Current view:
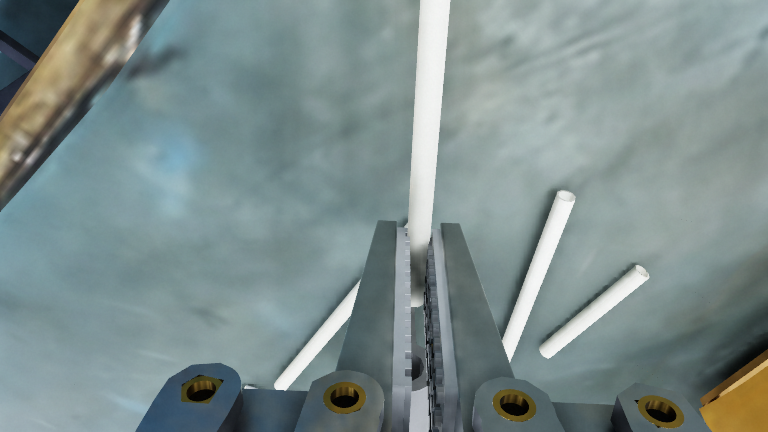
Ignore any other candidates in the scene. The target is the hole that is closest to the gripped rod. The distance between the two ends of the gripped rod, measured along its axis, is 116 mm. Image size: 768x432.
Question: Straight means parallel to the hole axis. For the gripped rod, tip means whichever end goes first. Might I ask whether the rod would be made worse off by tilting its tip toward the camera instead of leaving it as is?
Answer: Yes
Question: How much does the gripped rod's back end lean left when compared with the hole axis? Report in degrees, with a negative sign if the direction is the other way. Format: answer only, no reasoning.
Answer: 1
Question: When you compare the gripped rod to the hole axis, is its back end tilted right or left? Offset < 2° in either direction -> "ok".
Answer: ok
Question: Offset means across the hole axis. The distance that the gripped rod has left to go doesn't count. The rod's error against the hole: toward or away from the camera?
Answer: Toward
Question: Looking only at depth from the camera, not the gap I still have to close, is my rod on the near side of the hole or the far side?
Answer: It's on the near side.
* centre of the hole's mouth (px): [407, 366]
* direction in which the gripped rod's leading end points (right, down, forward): [-0.02, 0.82, 0.58]
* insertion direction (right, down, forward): [-0.02, 0.76, 0.65]
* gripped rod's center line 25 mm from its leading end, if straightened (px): [420, 225]
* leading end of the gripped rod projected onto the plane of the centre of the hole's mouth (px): [407, 375]
